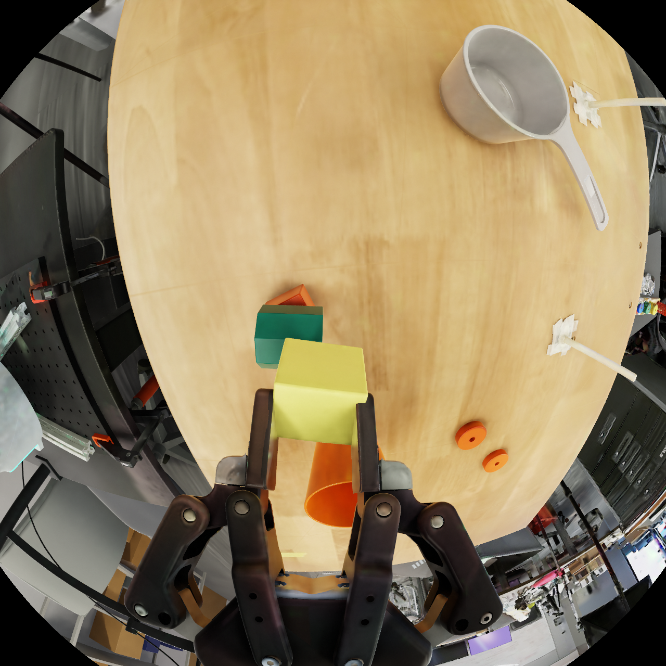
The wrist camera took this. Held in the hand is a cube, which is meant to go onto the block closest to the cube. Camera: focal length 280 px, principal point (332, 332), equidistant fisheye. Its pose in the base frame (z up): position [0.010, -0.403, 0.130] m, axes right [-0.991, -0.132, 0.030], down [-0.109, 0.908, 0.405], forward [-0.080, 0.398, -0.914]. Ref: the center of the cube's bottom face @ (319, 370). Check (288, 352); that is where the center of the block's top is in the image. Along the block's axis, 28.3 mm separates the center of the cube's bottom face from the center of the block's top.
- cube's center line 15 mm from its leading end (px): (318, 390)
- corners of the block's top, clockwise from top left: (254, 337), (322, 340), (321, 367), (255, 363)
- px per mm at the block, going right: 1.8
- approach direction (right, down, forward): [-0.03, -0.40, 0.91]
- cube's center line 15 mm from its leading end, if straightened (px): (319, 389)
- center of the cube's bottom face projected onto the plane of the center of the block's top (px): (320, 343)
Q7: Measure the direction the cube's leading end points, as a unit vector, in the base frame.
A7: [-0.01, -0.03, -1.00]
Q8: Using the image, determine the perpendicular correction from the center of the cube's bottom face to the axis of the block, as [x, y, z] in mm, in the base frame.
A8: [17.2, 7.7, 0.0]
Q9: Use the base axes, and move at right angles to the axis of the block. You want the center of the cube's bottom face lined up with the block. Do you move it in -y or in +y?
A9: +y
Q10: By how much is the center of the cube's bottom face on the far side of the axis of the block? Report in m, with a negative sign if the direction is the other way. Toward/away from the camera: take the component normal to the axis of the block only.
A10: -0.0084
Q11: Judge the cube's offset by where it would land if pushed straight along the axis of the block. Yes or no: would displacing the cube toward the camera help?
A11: No
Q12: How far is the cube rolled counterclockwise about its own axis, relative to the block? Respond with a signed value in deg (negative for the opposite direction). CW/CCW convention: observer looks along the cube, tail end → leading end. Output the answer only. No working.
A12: -5.4
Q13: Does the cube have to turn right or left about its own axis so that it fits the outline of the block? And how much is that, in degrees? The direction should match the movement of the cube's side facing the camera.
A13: 5.4° left
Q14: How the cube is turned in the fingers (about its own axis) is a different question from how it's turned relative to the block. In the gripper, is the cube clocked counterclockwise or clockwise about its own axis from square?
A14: clockwise
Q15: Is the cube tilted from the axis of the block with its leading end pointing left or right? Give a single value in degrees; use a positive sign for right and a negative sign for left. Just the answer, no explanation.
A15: 0.4
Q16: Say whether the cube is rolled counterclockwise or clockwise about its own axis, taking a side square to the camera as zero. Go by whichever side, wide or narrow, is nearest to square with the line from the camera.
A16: clockwise
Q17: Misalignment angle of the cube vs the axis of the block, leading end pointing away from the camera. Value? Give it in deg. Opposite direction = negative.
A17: -1.8
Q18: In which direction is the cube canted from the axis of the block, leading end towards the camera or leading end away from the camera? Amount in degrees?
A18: 1.8° towards
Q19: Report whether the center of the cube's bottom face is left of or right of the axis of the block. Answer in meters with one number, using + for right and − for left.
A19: 0.0169
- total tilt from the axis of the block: 1.9°
